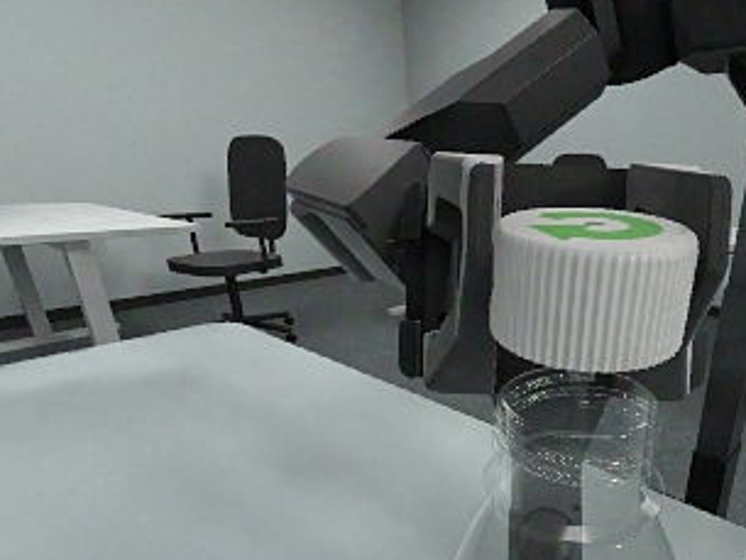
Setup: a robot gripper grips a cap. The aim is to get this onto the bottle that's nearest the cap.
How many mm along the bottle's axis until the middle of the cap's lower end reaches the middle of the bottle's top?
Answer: 11.4 mm

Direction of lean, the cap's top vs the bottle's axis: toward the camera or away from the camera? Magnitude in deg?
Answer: toward, 5°

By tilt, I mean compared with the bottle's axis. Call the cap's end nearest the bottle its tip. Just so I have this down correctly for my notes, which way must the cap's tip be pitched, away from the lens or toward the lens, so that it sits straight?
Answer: Toward

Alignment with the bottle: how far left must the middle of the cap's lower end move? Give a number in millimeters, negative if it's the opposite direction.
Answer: 0.3

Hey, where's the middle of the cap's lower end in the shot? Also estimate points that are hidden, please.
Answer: x=584, y=327

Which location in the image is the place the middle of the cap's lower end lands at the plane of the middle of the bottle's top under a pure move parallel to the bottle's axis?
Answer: x=580, y=388

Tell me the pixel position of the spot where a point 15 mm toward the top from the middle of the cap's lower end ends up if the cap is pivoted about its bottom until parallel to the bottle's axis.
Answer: x=591, y=235

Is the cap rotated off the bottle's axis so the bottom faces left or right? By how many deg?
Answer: left, 1°

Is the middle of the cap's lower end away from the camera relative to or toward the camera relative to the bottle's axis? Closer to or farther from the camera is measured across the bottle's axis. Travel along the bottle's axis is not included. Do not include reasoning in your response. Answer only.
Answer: away

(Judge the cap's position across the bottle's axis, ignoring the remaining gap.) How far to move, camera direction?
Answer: 3.2 mm toward the camera.

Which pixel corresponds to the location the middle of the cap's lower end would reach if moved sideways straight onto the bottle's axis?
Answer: x=582, y=333

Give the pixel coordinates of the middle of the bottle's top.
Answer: x=578, y=396

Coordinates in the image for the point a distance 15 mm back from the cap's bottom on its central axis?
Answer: x=593, y=237
